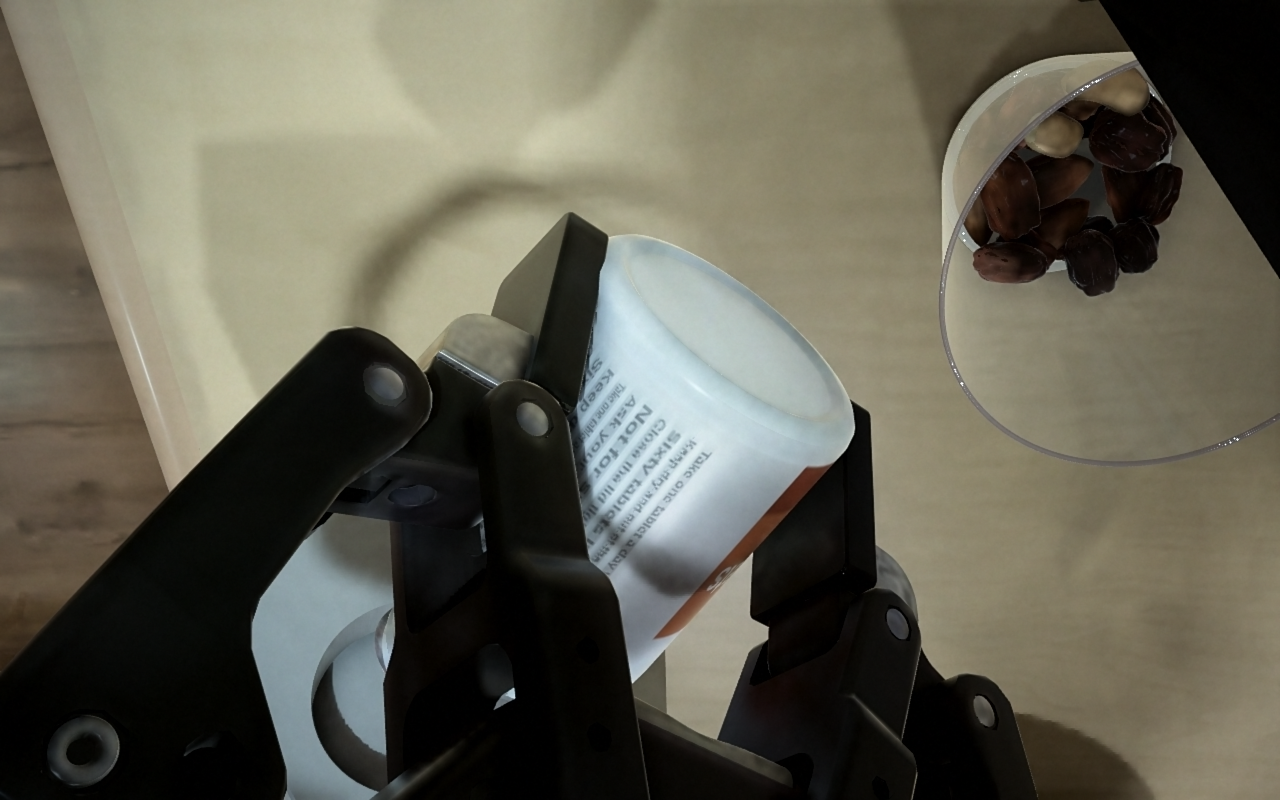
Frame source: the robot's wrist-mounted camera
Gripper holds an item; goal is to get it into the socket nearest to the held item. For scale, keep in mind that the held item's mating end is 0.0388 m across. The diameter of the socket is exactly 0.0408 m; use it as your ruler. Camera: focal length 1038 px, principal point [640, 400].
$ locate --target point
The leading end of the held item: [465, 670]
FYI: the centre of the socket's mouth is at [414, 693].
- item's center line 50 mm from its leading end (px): [607, 490]
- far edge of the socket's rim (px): [444, 604]
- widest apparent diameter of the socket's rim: 203 px
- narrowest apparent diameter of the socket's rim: 193 px
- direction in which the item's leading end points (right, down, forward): [-0.56, 0.72, 0.41]
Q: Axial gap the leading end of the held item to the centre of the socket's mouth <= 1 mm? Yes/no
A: no
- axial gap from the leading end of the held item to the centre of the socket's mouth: 2.07 cm
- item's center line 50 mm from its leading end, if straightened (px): [507, 558]
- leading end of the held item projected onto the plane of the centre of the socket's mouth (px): [452, 704]
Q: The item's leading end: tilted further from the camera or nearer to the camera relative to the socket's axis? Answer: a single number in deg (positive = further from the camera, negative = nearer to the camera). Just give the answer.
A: -26
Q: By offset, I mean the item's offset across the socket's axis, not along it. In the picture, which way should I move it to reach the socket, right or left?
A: left
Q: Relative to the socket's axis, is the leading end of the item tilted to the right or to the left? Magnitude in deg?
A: left, 15°
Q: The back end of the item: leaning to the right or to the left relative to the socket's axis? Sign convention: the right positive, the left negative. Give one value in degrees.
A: 15
